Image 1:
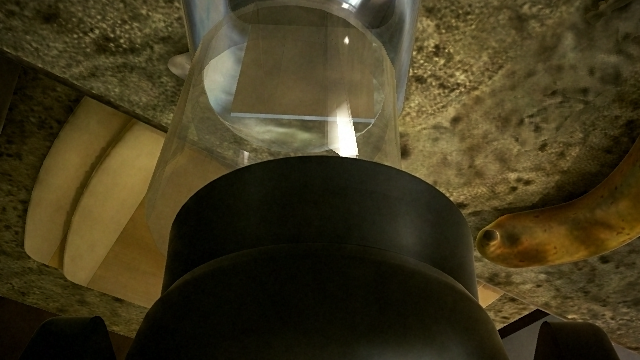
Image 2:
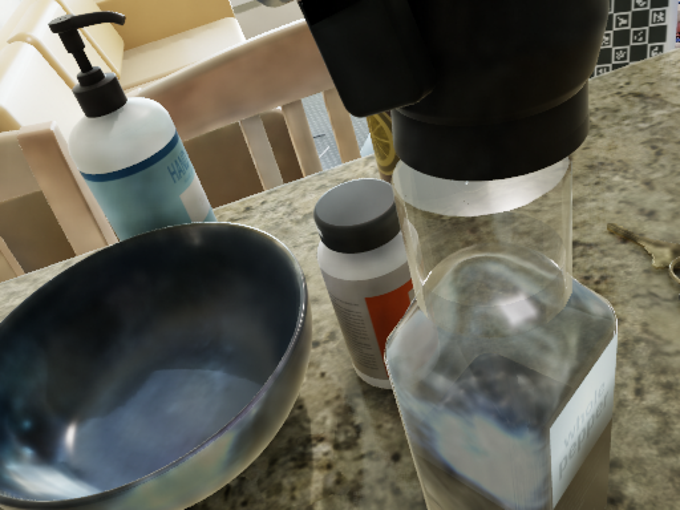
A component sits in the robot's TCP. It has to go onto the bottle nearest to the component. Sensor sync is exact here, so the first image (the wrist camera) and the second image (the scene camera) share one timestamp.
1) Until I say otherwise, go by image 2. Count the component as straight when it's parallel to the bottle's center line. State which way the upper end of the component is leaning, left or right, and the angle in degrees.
Right, 2 degrees
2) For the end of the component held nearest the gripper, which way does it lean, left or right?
right
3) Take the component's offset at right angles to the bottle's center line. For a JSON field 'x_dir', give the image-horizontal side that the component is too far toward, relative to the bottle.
right
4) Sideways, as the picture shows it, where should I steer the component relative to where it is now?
Further left
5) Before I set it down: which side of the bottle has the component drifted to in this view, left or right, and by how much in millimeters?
Right, 3.3 millimeters
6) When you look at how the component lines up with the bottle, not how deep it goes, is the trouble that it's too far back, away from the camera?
Yes
